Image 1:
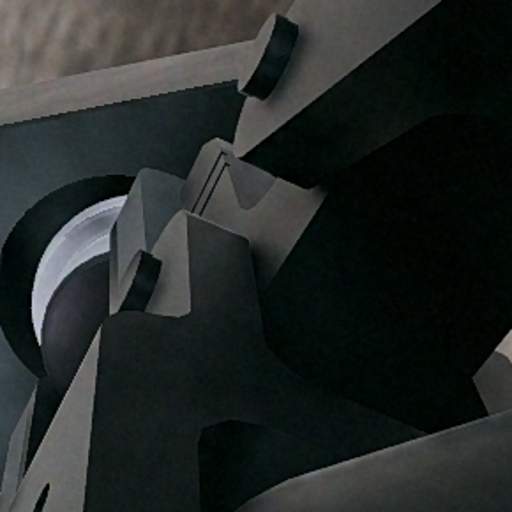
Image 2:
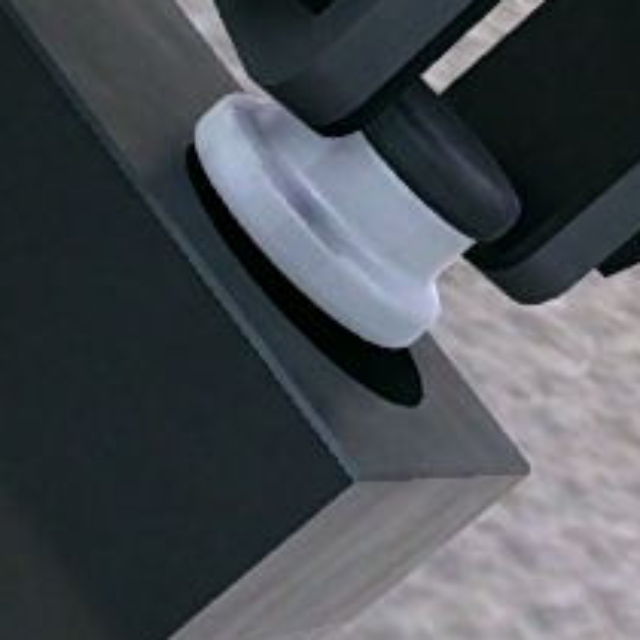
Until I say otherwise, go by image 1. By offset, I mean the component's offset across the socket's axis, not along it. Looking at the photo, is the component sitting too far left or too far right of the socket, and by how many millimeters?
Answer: Too far right, 2.8 mm
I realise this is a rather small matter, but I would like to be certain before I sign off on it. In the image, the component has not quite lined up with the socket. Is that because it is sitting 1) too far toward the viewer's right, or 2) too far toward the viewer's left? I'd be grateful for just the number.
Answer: 1
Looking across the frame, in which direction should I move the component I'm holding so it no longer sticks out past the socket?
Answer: To the left.
